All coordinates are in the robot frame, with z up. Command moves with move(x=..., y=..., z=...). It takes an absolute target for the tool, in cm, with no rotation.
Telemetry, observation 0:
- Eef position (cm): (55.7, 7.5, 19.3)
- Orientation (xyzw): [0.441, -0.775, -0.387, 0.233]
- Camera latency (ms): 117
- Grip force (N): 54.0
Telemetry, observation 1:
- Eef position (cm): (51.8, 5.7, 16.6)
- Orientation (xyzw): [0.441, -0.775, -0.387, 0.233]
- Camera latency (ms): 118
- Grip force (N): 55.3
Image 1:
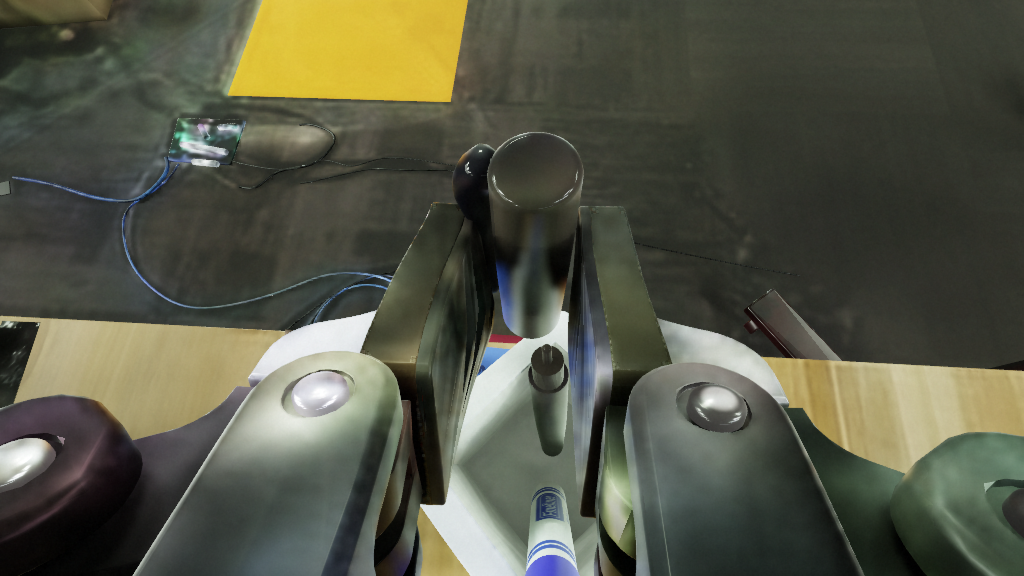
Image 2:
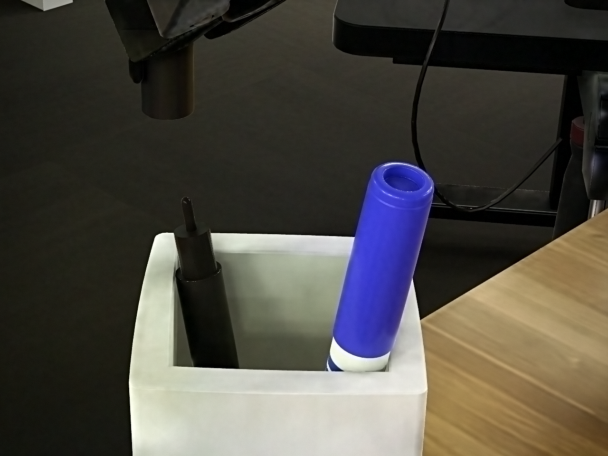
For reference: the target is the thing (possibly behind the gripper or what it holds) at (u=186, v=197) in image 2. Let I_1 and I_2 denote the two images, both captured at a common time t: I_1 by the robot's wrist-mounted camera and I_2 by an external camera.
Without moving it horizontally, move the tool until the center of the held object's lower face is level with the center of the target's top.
move(x=51.8, y=5.7, z=14.1)
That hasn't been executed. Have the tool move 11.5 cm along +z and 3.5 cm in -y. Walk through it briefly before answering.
Now at (51.8, 5.7, 16.6)
Move by (0.0, -3.5, 11.5)
x: 51.8 + 0.0 = 51.8
y: 5.7 - 3.5 = 2.2
z: 16.6 + 11.5 = 28.1
Answer: move(x=51.8, y=2.2, z=28.1)
